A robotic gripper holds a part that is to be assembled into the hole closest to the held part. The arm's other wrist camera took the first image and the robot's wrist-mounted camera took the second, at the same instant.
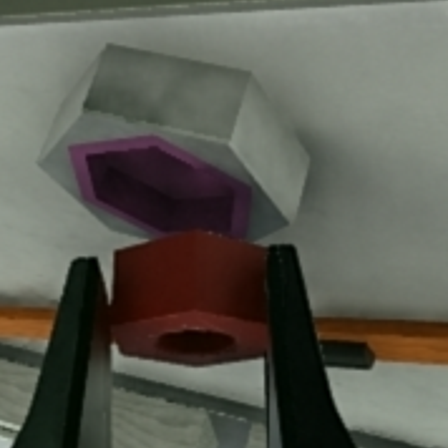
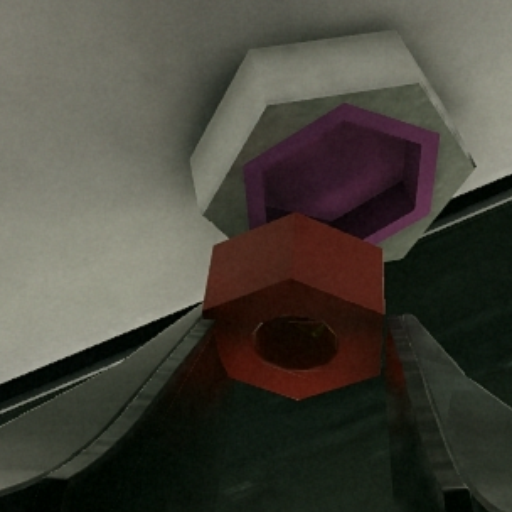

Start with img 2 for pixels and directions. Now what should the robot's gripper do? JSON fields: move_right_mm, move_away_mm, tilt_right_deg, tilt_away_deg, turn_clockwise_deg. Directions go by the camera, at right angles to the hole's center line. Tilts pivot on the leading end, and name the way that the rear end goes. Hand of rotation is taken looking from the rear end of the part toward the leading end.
{"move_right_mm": 11.9, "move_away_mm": -1.7, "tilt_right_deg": 14, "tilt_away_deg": 4, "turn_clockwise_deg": 0}

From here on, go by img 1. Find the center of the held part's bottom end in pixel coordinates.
(196, 267)

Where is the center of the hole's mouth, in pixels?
(160, 194)

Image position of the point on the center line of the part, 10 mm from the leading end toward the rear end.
(196, 321)

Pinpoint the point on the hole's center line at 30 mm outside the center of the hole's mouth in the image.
(112, 336)

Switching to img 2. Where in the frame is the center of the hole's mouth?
(342, 191)

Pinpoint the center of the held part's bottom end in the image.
(299, 278)

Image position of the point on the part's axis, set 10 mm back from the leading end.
(295, 325)

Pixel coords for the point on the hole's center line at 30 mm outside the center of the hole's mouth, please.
(388, 321)

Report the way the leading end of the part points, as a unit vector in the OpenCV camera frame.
[0.02, -0.73, 0.69]

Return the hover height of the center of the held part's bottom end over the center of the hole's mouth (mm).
14.9 mm

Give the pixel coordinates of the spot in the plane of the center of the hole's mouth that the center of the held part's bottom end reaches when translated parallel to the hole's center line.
(282, 217)

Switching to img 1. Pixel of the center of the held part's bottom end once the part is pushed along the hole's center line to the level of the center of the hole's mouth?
(218, 196)

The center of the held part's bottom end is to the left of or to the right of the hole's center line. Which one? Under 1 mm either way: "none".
right

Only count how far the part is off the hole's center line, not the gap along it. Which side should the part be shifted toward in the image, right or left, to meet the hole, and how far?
Left, 10.5 mm
